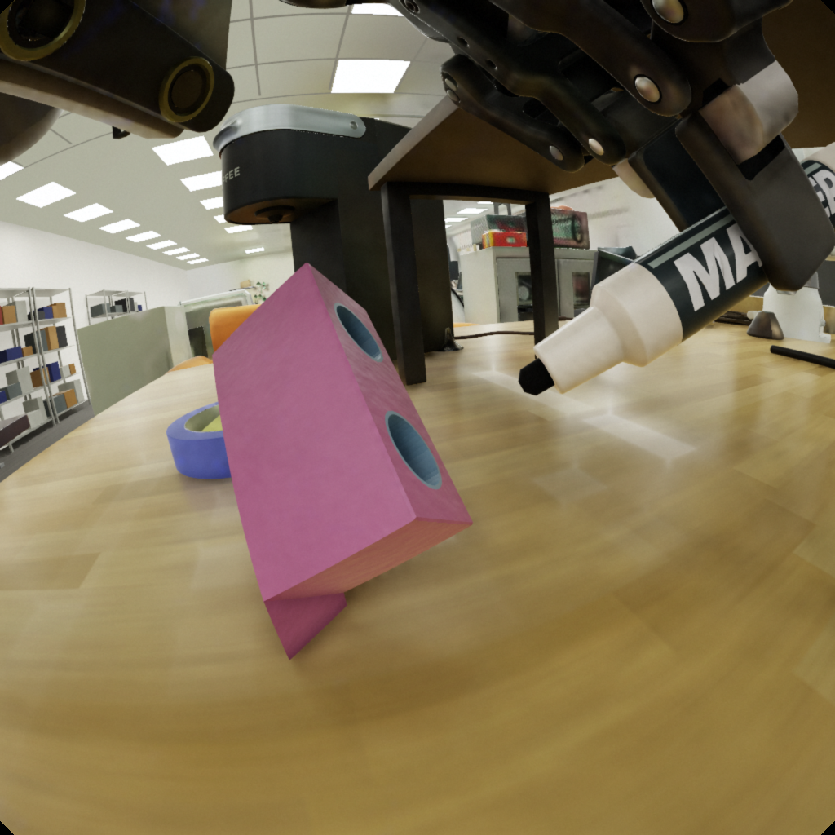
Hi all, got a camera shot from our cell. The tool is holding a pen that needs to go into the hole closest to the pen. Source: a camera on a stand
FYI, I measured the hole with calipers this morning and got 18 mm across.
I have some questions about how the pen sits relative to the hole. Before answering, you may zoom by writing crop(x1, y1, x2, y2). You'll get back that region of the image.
crop(360, 150, 830, 620)
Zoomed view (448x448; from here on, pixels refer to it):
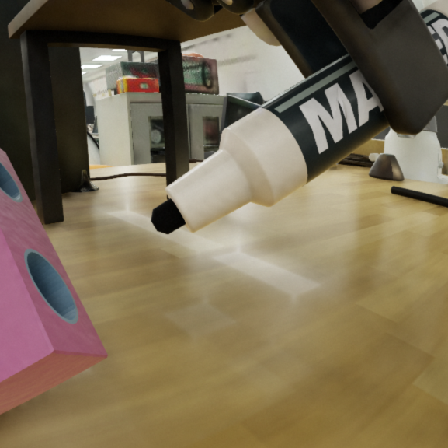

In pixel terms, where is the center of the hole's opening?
(52, 285)

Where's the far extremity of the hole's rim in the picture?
(61, 279)

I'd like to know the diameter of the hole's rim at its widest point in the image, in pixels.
80 px

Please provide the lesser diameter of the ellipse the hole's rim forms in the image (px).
24 px

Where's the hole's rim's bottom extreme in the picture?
(74, 318)

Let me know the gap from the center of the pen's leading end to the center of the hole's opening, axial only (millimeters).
26.2 mm

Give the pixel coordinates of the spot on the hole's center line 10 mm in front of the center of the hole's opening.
(88, 261)

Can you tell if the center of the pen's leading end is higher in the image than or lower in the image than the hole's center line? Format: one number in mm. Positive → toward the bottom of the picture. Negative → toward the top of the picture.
+1.6

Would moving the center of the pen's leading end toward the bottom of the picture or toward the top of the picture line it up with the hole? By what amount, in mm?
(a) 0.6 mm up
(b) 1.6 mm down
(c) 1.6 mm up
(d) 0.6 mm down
c

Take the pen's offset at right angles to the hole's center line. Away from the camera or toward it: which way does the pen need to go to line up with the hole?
away

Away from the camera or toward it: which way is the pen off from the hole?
toward

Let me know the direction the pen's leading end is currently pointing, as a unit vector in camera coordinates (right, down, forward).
[-0.82, 0.51, 0.26]

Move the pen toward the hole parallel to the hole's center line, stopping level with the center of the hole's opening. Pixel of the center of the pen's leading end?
(49, 296)

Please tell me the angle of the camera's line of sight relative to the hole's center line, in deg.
72 degrees

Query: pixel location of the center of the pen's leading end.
(153, 225)

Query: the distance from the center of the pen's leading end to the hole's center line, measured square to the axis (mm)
6.1 mm

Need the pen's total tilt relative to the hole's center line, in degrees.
3 degrees
